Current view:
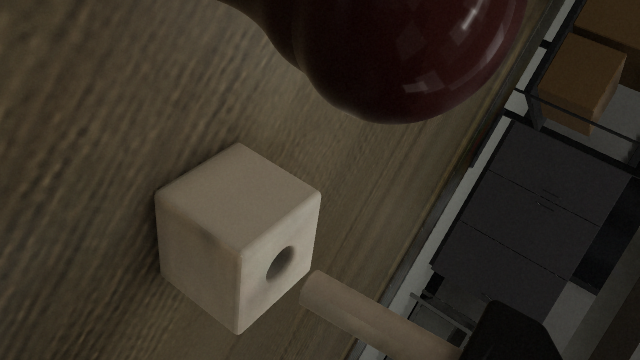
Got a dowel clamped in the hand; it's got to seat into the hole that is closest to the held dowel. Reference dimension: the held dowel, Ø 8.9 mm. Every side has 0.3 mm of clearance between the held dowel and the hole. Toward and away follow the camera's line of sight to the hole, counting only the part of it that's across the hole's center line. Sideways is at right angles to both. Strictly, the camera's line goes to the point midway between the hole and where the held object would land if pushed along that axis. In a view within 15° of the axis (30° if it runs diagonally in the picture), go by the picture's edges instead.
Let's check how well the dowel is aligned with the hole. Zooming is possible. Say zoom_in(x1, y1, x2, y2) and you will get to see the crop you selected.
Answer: zoom_in(190, 130, 420, 360)
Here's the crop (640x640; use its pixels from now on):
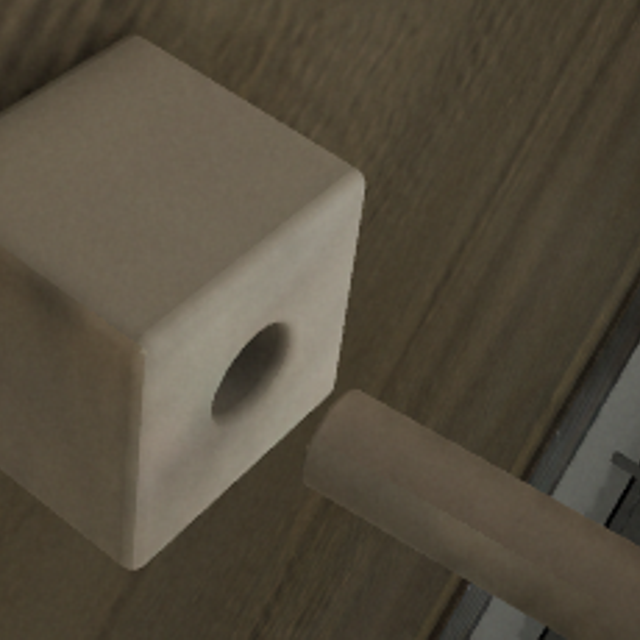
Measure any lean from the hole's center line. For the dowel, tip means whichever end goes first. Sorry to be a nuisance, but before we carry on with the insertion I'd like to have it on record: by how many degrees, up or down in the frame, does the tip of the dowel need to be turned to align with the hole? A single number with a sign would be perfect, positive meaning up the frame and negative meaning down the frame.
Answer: +5°
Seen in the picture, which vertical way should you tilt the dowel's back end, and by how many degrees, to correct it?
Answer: Down, 5°
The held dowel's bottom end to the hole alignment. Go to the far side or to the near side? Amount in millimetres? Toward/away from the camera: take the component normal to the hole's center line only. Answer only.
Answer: 3.4 mm to the far side
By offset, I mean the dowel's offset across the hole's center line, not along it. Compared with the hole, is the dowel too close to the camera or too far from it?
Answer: Too close
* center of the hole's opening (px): (254, 376)
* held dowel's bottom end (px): (328, 434)
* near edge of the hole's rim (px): (236, 362)
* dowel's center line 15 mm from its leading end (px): (485, 524)
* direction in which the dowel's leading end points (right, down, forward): [-0.84, -0.42, 0.34]
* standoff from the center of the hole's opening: 9.8 mm
